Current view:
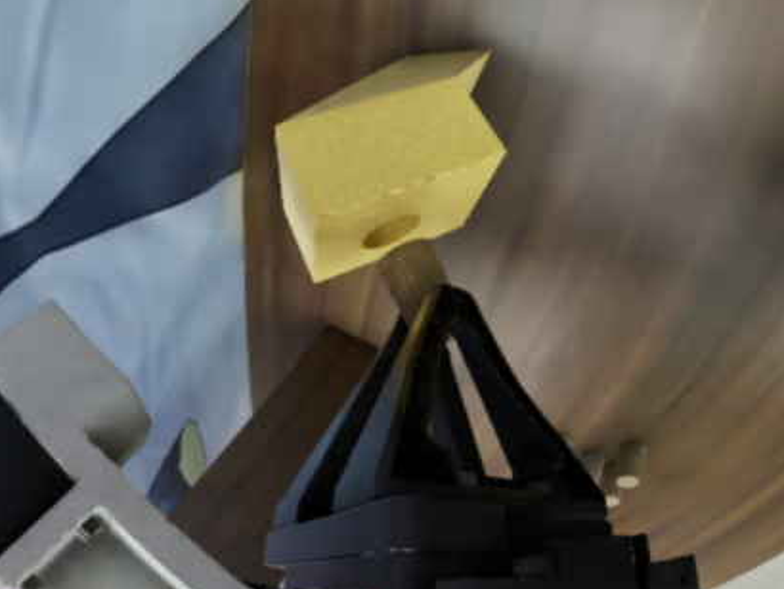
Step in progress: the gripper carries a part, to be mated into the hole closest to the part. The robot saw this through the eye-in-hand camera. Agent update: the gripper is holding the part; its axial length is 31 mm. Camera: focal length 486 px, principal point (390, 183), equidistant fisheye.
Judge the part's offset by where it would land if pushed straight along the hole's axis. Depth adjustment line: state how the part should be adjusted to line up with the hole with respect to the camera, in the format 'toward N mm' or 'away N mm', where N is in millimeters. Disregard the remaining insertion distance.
away 12.8 mm
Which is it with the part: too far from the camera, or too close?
Too close to the camera, 12.8 mm.
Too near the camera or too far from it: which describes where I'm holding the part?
Too near the camera.
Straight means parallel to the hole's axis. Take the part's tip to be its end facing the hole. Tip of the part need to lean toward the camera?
Yes
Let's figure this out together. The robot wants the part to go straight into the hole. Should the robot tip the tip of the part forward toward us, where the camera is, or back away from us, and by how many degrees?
Forward toward us, 5 degrees.
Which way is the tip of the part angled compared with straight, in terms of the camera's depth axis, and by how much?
Away from the camera, 5°
